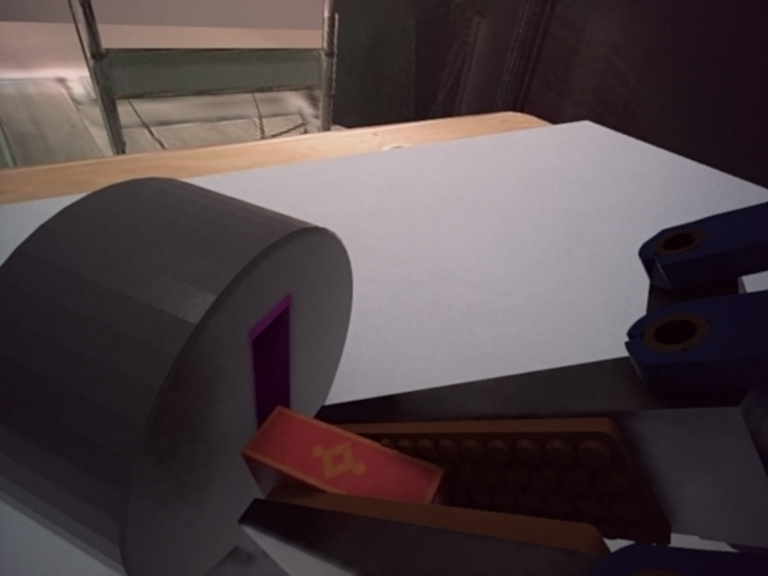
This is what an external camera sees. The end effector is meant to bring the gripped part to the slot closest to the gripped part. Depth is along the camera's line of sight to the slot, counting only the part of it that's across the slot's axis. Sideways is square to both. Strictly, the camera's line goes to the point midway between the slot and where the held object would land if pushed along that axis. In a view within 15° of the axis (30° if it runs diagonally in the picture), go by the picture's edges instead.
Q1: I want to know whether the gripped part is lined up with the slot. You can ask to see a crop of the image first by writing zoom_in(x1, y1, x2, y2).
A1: zoom_in(10, 186, 400, 576)
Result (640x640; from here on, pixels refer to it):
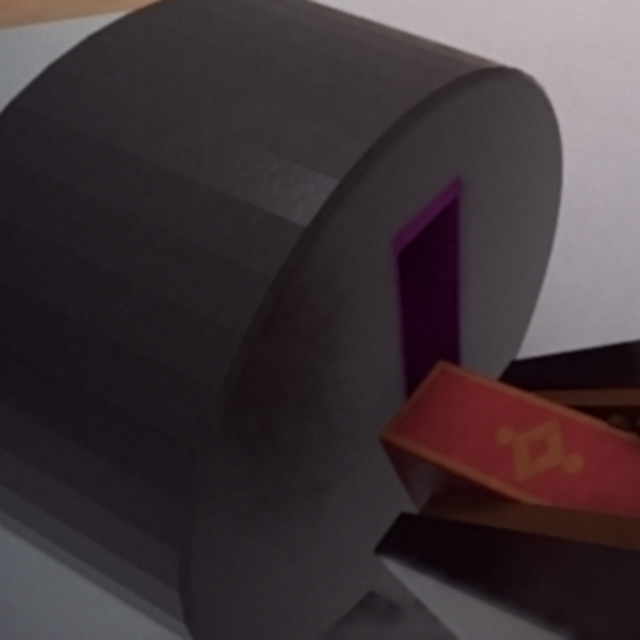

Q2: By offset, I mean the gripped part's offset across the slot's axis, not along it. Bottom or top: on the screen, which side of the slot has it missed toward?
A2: bottom

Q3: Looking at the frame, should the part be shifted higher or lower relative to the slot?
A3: Higher

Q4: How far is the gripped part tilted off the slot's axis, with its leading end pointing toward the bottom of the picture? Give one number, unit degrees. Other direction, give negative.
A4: +2

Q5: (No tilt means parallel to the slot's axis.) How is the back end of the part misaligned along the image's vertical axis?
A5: Tilted up

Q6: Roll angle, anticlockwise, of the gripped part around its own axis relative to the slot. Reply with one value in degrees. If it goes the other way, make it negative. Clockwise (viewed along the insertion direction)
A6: +6

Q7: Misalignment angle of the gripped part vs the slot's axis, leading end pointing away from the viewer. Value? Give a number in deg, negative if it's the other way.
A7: +13

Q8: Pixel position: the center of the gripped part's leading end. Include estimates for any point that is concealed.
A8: [461, 506]

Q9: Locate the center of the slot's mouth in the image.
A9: [433, 350]

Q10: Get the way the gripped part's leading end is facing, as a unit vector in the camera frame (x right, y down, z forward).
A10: [-0.88, -0.18, 0.44]

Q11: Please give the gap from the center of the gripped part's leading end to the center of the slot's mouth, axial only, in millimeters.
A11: 12 mm

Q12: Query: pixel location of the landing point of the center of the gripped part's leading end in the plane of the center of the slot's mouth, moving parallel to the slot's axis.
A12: [374, 462]
